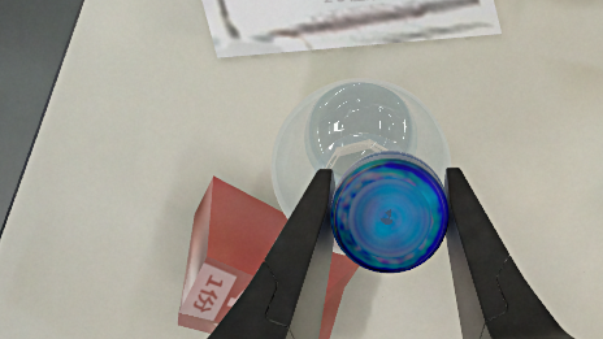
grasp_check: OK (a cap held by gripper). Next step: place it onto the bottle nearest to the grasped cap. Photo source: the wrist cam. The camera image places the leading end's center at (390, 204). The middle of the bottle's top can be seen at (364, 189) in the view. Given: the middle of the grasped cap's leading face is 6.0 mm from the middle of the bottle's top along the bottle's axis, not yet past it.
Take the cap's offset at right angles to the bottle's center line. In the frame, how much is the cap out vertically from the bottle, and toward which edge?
3.6 mm, toward the bottom edge
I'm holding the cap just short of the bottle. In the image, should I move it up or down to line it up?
up
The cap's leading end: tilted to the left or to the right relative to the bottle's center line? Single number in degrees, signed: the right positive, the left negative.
+4
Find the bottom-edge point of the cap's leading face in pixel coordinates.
(391, 257)
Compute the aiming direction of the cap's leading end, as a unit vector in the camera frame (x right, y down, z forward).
[-0.08, -0.17, 0.98]
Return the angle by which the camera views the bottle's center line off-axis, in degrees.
12°
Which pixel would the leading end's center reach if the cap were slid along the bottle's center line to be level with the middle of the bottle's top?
(389, 200)
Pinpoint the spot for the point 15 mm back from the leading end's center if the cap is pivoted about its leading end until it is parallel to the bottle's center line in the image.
(393, 218)
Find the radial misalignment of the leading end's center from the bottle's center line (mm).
8.2 mm
